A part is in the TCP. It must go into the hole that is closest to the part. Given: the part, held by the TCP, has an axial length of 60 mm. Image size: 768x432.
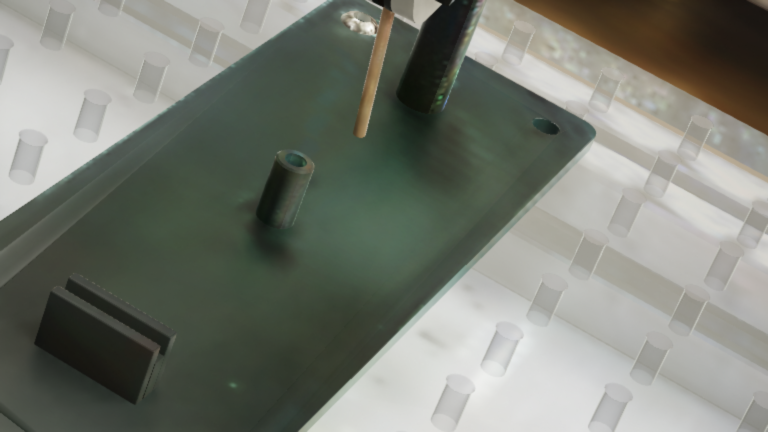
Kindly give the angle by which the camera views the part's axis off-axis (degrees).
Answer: 64
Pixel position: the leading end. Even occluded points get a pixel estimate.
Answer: (358, 135)
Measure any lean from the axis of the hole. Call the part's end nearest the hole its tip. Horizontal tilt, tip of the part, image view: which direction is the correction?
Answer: Left
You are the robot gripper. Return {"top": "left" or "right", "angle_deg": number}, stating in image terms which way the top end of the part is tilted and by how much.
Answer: {"top": "left", "angle_deg": 7}
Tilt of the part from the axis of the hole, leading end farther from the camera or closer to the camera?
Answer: closer
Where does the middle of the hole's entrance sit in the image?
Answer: (295, 160)
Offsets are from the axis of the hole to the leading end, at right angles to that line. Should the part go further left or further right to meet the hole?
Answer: left
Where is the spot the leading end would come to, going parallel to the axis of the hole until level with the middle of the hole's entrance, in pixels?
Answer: (342, 178)
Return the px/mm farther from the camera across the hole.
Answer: 2.6
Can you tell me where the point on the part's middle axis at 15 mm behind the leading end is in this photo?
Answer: (375, 66)
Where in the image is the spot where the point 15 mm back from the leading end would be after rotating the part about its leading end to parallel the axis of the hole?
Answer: (383, 71)
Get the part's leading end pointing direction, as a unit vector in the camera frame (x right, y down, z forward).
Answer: [-0.22, 0.86, 0.47]
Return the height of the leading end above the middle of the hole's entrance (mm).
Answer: 10.5
